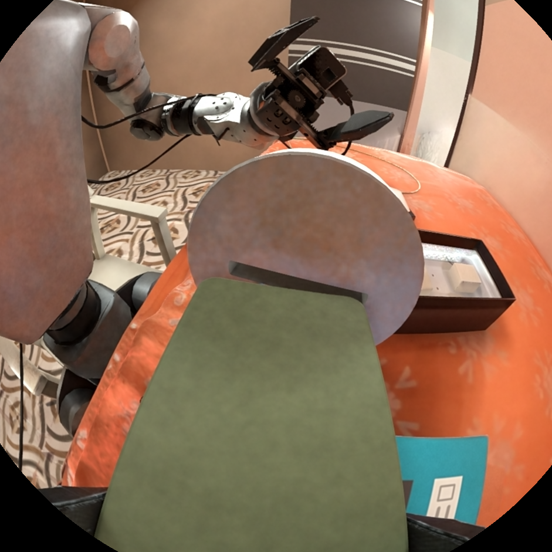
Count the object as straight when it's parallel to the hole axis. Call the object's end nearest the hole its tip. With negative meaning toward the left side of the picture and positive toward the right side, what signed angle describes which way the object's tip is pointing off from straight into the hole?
-10°

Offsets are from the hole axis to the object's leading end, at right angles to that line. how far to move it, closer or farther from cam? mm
farther, 4.2 mm

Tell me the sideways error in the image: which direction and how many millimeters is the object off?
Left, 4.4 mm

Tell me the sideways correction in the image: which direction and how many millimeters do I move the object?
Right, 4.4 mm

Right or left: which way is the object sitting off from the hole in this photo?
left
